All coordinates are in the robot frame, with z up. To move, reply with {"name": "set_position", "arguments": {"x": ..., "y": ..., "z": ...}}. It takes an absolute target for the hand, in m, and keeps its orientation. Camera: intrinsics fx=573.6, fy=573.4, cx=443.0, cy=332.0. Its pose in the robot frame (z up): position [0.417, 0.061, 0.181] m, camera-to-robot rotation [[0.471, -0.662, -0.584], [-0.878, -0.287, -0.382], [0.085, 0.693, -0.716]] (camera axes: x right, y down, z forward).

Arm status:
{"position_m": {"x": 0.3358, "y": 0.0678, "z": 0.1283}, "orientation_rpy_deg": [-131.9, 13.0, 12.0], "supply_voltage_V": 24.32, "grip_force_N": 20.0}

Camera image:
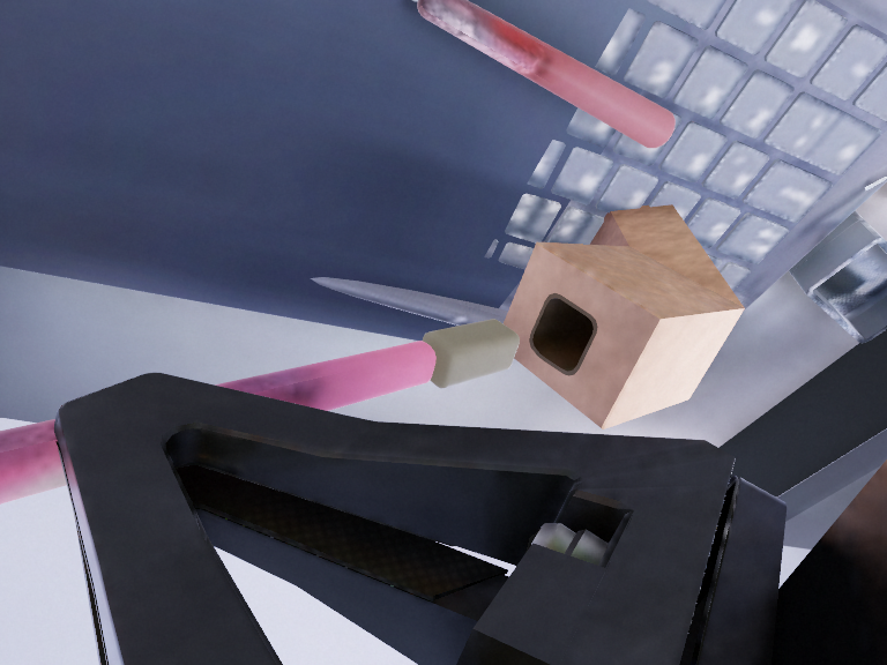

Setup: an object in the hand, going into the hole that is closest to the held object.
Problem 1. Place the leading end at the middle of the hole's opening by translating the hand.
{"name": "set_position", "arguments": {"x": 0.3385, "y": 0.0499, "z": 0.1206}}
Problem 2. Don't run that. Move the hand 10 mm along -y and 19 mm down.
{"name": "set_position", "arguments": {"x": 0.3358, "y": 0.0578, "z": 0.1093}}
